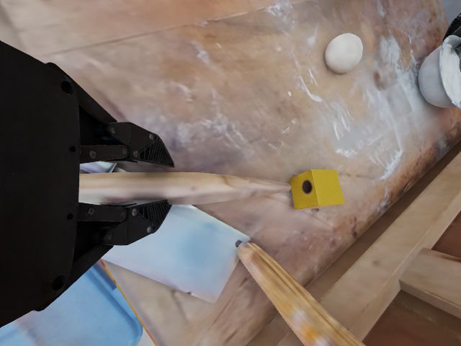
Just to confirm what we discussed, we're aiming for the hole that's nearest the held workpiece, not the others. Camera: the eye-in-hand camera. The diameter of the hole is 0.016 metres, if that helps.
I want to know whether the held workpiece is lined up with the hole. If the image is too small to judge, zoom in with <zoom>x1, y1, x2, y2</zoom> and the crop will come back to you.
<zoom>220, 130, 320, 230</zoom>
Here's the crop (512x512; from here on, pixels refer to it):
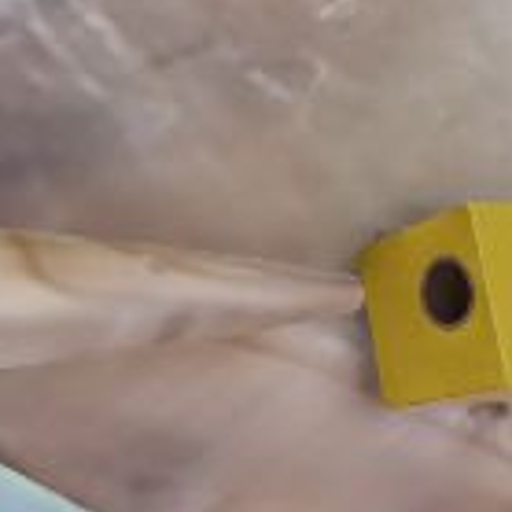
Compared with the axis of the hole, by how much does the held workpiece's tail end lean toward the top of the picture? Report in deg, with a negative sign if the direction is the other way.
0
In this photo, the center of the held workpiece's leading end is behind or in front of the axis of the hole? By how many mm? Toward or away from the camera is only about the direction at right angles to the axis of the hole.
In front, 2 mm
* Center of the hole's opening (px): (446, 293)
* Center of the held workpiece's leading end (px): (359, 294)
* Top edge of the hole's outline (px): (445, 262)
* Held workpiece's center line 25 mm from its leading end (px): (272, 294)
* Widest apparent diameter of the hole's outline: 63 px
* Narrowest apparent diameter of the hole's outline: 45 px
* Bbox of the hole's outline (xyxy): [424, 262, 470, 324]
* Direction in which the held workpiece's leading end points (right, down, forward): [0.93, 0.02, 0.37]
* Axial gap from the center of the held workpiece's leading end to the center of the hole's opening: 29 mm
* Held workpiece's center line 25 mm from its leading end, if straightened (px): (272, 295)
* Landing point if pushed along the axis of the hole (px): (451, 292)
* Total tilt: 0 degrees
